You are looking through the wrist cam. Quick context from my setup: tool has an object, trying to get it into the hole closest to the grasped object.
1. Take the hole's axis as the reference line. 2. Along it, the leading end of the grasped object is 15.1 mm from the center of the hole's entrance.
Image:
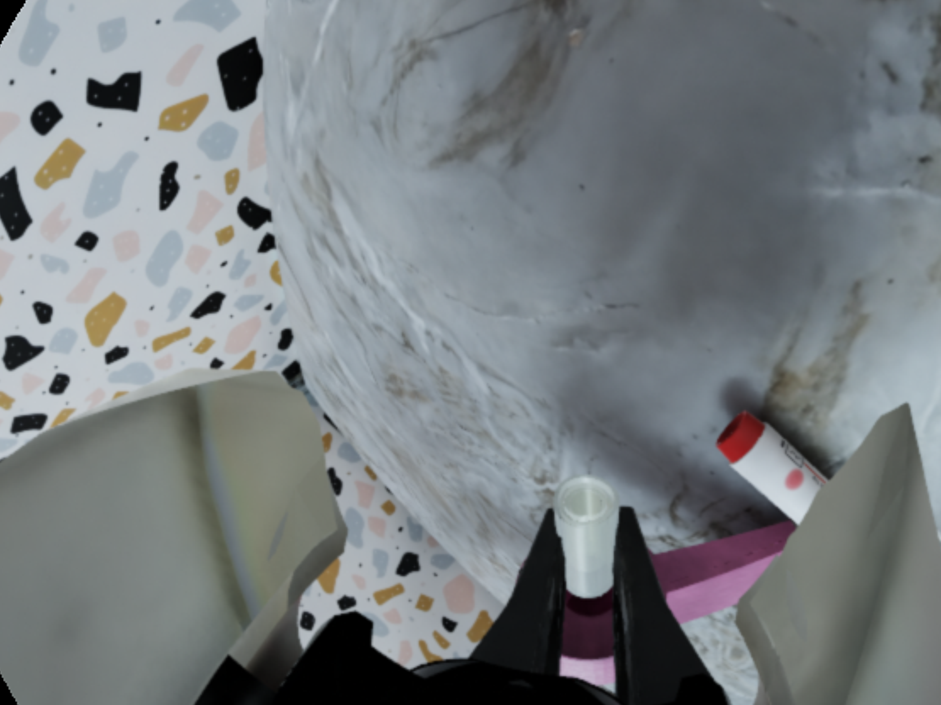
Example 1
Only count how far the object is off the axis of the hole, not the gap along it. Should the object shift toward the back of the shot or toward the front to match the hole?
Toward the back
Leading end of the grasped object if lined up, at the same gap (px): (588, 569)
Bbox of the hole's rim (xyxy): [560, 562, 620, 616]
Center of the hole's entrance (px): (590, 588)
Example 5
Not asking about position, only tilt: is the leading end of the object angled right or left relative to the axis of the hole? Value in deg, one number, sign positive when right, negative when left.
-2
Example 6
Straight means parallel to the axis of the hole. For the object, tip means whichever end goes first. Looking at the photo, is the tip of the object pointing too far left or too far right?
It's pointing too far left.
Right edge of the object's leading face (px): (615, 572)
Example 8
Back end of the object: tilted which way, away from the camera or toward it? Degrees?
Away from the camera, 5°
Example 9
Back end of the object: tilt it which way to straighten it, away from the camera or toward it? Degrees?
Toward the camera, 5°
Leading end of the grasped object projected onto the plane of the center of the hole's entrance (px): (590, 593)
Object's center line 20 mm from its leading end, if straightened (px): (585, 543)
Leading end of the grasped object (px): (588, 574)
